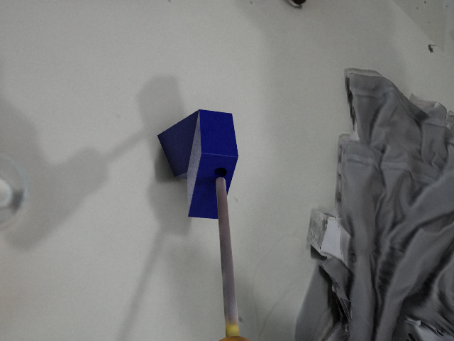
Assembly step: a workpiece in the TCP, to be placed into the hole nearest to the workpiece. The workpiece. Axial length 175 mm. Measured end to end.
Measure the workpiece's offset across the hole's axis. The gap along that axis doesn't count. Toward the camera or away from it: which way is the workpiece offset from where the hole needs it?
Away
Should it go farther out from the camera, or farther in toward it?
Farther in toward the camera, 3.2 mm.
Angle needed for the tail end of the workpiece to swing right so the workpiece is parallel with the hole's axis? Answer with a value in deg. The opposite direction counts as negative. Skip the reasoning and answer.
1
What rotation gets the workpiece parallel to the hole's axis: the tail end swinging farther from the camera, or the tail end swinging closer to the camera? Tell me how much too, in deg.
farther, 6°
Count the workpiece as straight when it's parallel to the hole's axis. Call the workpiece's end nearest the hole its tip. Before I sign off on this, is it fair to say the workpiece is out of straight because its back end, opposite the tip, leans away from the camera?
No
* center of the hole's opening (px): (220, 172)
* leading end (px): (220, 180)
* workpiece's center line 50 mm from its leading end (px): (225, 259)
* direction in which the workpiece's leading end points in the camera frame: [-0.05, -0.59, 0.80]
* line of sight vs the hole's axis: 43°
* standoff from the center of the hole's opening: 2.4 mm
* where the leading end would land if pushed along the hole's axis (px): (220, 177)
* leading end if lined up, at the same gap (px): (220, 176)
